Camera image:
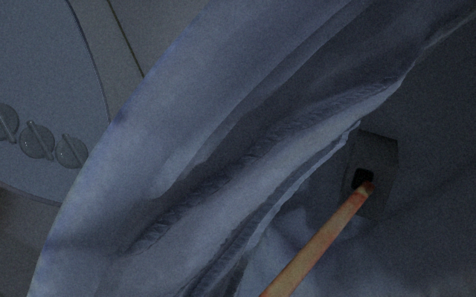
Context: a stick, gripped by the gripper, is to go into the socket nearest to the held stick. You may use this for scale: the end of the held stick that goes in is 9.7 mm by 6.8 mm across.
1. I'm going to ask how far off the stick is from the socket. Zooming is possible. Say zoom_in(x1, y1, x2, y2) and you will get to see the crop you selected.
zoom_in(310, 140, 410, 240)
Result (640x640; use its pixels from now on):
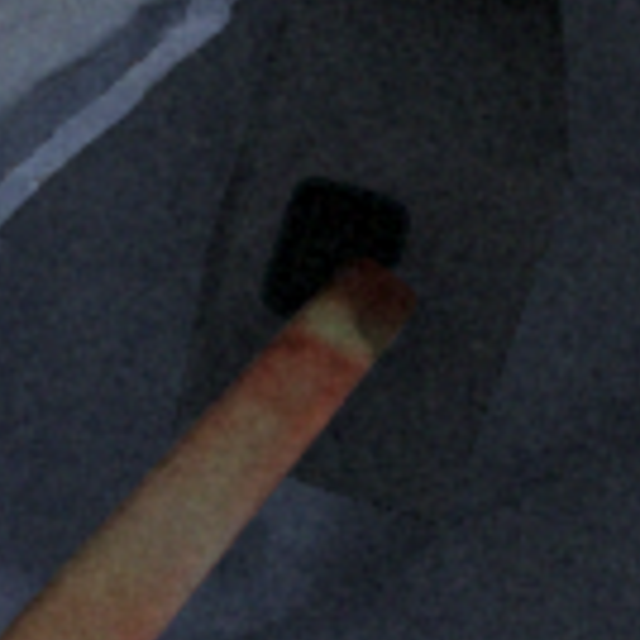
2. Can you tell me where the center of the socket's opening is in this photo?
[334, 257]
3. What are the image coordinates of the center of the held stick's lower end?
[374, 293]
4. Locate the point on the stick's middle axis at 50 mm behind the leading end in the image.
[203, 496]
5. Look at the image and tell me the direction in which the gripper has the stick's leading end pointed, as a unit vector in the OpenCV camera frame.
[0.45, -0.22, 0.86]
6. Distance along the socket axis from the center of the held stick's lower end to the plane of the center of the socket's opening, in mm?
3.4 mm
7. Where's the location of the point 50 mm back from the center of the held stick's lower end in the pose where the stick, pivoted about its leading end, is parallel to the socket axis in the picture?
[352, 580]
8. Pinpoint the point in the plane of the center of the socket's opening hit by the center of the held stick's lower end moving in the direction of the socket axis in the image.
[375, 277]
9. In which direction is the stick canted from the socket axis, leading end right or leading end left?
Right
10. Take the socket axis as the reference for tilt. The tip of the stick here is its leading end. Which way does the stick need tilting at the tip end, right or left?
Left
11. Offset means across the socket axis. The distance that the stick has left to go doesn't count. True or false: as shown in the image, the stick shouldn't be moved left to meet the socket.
False
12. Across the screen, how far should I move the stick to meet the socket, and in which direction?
3.5 mm to the left
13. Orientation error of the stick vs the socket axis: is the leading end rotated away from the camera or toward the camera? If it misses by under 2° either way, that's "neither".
Away
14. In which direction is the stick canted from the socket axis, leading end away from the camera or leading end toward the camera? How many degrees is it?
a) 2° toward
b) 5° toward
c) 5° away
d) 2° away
c
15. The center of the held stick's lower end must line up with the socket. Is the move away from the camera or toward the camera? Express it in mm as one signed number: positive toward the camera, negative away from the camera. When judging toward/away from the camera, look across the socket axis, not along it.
1.4
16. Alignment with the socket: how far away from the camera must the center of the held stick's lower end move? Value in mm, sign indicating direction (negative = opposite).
-1.4
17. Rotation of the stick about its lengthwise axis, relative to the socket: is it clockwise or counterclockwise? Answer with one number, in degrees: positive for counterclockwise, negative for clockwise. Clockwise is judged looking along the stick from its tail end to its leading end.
-16
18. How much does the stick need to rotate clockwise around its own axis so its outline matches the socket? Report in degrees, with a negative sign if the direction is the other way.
-16
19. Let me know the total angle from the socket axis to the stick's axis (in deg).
13°
